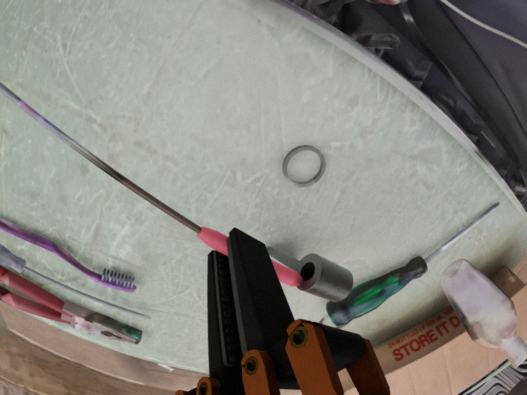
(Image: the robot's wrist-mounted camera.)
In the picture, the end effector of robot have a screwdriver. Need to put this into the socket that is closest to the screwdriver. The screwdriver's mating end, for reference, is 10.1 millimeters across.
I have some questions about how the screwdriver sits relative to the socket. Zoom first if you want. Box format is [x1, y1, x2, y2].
[240, 230, 340, 330]
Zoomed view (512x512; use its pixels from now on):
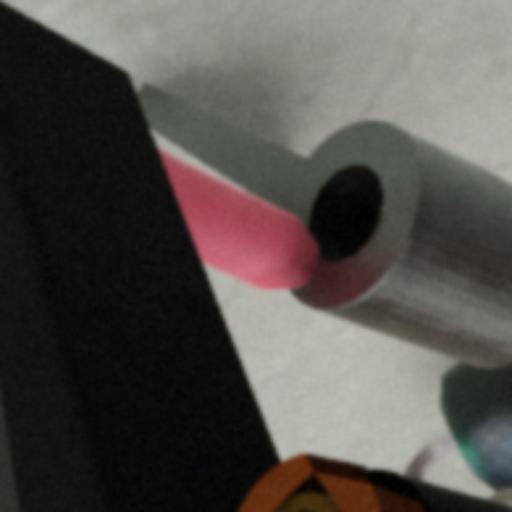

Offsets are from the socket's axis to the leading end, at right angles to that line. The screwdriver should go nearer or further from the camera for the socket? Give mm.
Nearer, 3 mm.

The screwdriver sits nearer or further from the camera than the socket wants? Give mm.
Further, 3 mm.

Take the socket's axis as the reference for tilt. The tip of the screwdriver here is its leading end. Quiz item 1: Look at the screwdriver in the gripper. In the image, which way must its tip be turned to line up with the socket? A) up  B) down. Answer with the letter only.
A

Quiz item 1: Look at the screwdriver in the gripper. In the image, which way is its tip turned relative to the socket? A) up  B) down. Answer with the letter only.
B

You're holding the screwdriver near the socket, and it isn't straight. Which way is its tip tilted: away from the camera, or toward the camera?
away

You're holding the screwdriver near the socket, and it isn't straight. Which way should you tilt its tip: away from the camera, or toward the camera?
toward
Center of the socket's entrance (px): [344, 212]
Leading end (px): [297, 262]
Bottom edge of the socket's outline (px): [324, 260]
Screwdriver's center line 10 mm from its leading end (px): [244, 235]
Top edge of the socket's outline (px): [365, 164]
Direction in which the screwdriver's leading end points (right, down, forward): [0.71, 0.51, 0.48]
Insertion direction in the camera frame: [0.78, 0.46, 0.42]
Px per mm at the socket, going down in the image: 8.2
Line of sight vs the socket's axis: 49 degrees
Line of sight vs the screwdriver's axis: 46 degrees
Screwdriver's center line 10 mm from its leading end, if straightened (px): [237, 238]
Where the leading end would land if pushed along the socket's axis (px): [303, 264]
